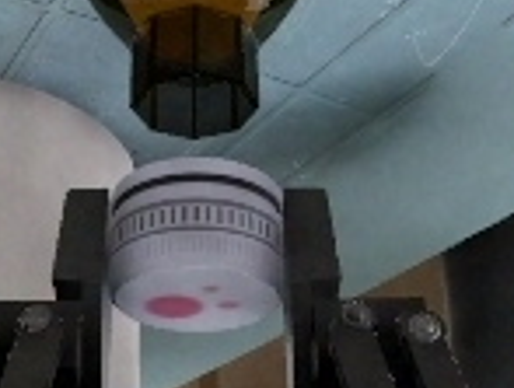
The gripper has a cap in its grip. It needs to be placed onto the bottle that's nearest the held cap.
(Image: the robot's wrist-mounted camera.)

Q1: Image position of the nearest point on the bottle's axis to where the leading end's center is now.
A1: (195, 206)
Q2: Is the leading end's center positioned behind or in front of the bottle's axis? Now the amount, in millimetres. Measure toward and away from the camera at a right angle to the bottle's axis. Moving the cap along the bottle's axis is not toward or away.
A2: 2 mm in front
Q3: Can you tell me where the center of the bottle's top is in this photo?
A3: (194, 106)
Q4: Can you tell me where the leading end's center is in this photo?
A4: (196, 202)
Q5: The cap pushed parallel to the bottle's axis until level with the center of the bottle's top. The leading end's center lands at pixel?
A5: (195, 101)
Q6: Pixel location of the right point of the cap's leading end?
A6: (282, 202)
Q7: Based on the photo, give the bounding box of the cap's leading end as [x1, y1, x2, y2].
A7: [111, 156, 281, 240]
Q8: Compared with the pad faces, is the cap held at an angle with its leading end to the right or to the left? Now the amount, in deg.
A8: 0°
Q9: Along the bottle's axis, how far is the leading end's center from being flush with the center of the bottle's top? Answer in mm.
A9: 20 mm
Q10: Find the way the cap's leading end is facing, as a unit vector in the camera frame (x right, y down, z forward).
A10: [0.01, -0.90, 0.43]
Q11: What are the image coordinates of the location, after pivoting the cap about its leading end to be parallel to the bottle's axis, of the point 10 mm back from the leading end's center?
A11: (197, 256)
